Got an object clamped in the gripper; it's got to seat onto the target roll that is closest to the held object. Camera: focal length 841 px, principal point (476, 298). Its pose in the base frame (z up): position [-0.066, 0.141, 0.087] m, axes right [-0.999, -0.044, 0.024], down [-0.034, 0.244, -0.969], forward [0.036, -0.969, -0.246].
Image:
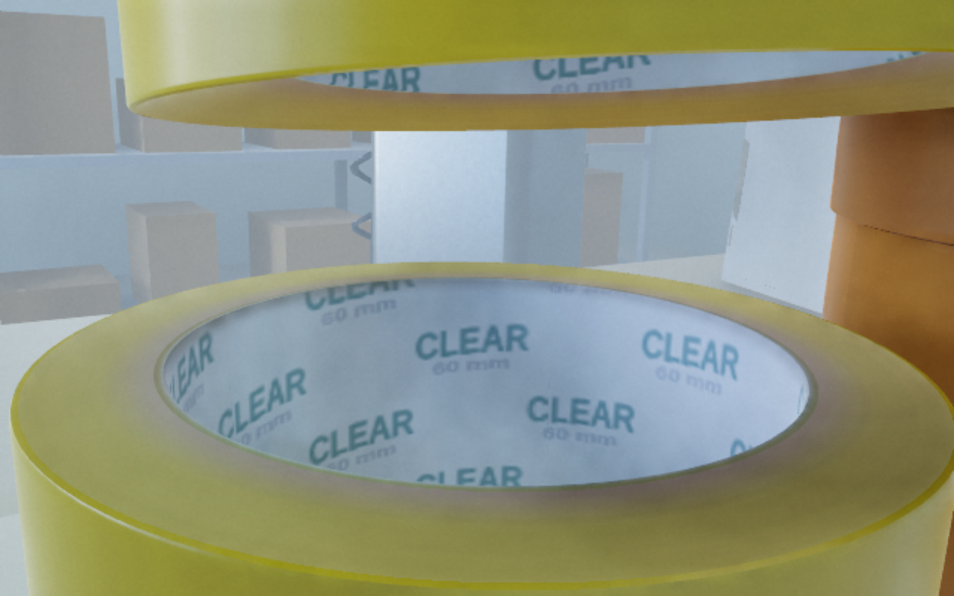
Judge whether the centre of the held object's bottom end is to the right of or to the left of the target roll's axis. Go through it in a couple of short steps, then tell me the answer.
Bottom at (594, 110), target roll at (485, 346)
Gap along the axis ≈ 32.2 mm
Pushed straight on, it lands at (581, 335)
Its miss has a component of 95.4 px to the right
Scale that way ≈ 7.0 px/mm
Offset = 95.4 / 7.0 = 13.6 mm
So: Right
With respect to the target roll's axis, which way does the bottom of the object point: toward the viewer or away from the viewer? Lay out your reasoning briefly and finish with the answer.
If it were straight, the object would be seen about 89° from end-on
It's seen about 93° from end-on
Its top leans 93 - 89 = 4° away from the viewer, so its bottom points toward the viewer
So: Toward
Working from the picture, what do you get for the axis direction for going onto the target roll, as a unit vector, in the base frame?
[0.00, 0.00, -1.00]
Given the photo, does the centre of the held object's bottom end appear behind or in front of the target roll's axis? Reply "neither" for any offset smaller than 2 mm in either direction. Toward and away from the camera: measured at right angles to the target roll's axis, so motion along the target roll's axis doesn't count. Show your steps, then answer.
Bottom at (594, 110), target roll at (485, 346)
Gap along the axis ≈ 32.2 mm
Pushed straight on, it lands at (581, 335)
Its miss has a component of 15.1 px away from the viewer
Scale that way ≈ 2.04 px/mm
Offset = 15.1 / 2.04 = 7.4 mm
So: Behind
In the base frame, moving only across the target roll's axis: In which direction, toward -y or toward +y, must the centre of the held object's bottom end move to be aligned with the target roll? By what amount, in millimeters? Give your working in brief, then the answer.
Move to the right ≈ -13.6 mm, along [-1.00, 0.04, 0.00]
Move away from the viewer ≈ -7.4 mm, along [-0.04, -1.00, 0.00]
y: -13.6 × 0.04 + -7.4 × -1.0 = 6.9 mm
So: +y, 6.9 mm
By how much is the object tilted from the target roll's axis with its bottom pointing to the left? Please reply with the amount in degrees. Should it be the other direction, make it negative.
-3
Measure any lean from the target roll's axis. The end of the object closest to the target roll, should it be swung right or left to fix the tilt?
It should be swung left.
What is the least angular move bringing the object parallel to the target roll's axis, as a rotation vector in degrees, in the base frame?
[-5, -3, 0]
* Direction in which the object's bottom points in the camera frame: [0.02, 0.99, 0.15]
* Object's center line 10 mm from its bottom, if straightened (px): (598, 34)
